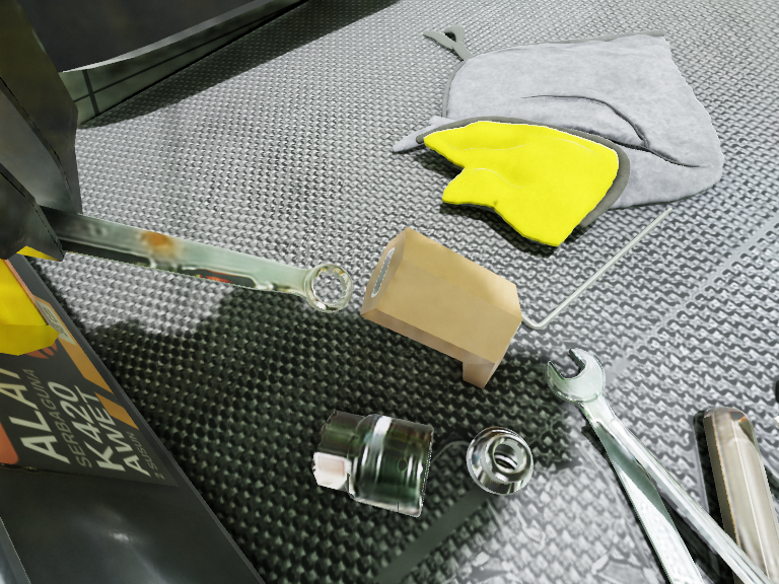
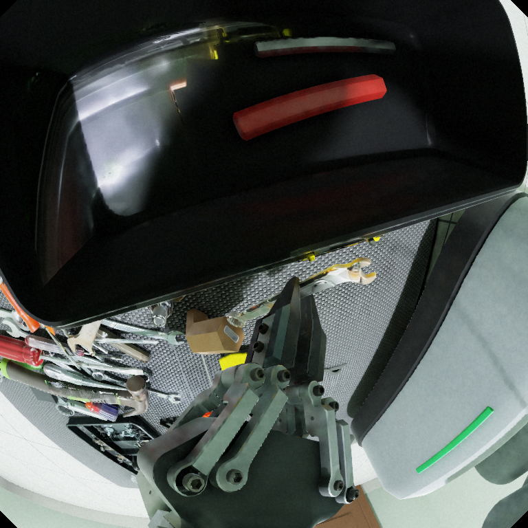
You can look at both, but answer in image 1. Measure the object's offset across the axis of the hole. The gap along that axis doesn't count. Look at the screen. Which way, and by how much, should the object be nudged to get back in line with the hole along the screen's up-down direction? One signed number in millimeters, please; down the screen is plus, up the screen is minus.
-11 mm
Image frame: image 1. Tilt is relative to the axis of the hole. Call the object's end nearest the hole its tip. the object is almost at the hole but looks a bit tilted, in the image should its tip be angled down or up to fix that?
its tip should be angled down.
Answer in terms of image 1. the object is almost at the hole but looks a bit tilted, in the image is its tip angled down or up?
its tip is angled up.
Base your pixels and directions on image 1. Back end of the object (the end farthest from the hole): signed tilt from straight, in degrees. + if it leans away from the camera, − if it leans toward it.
-9.9°
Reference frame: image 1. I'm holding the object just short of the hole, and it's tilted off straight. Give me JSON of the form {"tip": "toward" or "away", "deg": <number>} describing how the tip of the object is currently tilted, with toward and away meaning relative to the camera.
{"tip": "away", "deg": 9.9}
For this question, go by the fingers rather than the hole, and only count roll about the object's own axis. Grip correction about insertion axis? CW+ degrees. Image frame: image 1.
-4.7°
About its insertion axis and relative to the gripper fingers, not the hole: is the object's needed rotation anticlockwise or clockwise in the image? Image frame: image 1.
anticlockwise
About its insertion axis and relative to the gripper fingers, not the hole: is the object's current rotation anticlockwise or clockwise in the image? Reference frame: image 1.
clockwise
